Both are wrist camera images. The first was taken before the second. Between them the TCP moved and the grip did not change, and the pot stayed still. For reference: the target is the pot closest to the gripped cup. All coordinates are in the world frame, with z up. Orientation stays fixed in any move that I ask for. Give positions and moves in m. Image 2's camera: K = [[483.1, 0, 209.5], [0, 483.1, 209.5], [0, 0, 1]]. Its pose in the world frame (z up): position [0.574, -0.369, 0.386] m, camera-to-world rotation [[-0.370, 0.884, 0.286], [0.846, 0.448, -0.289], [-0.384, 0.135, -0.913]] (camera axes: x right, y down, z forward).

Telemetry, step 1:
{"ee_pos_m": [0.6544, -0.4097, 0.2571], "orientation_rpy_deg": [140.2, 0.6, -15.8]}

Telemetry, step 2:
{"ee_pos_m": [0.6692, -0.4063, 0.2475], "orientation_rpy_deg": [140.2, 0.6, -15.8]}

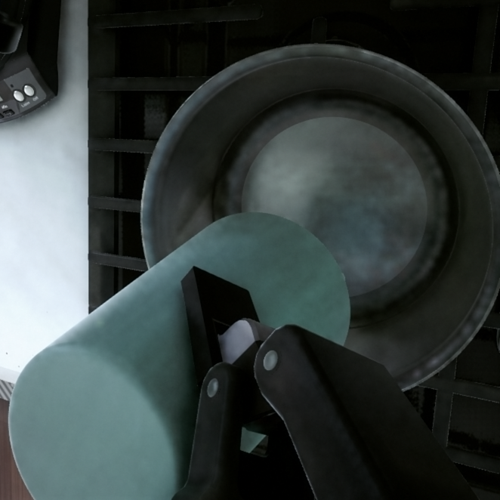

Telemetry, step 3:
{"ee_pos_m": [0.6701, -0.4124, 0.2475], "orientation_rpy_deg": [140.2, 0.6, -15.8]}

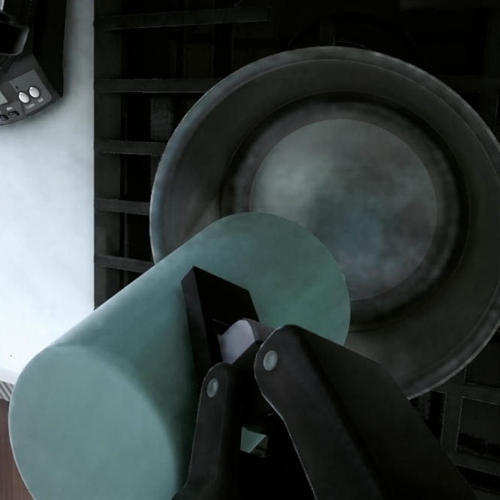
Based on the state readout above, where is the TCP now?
[0.6701, -0.4124, 0.2475]

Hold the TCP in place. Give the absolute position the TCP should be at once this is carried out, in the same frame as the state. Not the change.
[0.6701, -0.4124, 0.2475]

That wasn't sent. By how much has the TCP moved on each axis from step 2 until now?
[0.0009, -0.0061, 0.0000]
